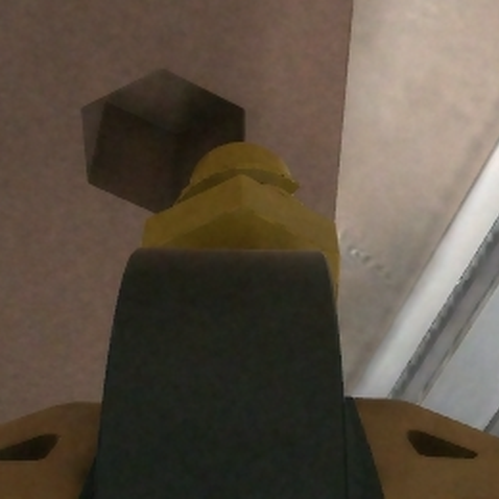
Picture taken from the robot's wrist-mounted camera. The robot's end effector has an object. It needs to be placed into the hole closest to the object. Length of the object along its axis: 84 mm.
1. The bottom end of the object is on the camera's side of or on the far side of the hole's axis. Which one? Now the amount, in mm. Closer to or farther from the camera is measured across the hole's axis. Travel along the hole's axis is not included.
Camera's side, 3.0 mm

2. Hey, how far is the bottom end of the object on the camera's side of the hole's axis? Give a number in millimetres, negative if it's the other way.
3.0

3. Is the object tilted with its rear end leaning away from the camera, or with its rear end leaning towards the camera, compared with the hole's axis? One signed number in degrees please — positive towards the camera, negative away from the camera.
6

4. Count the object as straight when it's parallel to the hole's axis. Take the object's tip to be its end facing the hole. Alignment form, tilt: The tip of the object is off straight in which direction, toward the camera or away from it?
The tip is off straight by 6° away from the camera.

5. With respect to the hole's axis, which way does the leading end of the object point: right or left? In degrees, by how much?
Right, 1°

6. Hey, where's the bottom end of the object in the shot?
[241, 180]

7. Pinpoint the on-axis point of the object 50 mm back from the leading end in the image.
[236, 430]

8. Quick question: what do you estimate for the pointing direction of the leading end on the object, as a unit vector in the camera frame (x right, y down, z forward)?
[-0.01, -0.45, 0.89]

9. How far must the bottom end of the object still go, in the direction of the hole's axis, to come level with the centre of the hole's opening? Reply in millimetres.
11.8 mm

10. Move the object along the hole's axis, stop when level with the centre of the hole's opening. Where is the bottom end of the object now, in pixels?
[241, 135]

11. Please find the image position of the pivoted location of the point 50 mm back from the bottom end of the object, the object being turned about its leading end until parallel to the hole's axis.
[242, 466]
